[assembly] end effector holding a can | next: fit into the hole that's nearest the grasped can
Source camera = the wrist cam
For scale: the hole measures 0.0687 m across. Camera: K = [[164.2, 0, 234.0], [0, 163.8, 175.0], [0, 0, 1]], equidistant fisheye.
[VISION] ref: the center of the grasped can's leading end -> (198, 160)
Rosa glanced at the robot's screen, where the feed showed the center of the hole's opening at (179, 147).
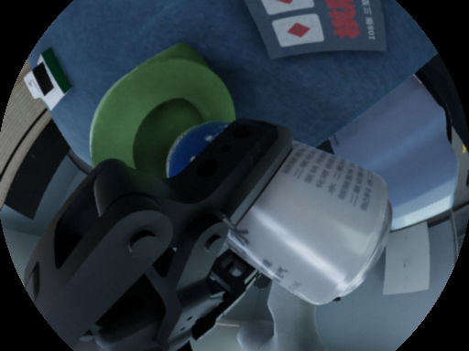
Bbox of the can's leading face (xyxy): [166, 124, 224, 193]
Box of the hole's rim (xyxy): [132, 97, 215, 190]
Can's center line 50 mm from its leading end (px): (253, 190)
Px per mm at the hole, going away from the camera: 1.1
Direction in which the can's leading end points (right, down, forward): [-0.74, -0.38, 0.56]
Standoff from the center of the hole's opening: 8.5 mm
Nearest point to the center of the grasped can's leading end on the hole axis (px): (186, 150)
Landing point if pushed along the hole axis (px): (191, 157)
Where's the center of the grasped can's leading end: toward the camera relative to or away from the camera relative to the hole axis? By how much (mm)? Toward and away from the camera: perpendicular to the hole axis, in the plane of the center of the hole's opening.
Away, 14.7 mm
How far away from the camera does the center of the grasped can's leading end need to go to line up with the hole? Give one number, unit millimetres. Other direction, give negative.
-14.7
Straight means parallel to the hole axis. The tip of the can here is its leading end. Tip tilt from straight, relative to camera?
2° away from the camera.
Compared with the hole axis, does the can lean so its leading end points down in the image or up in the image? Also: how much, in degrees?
Down, 1 degree
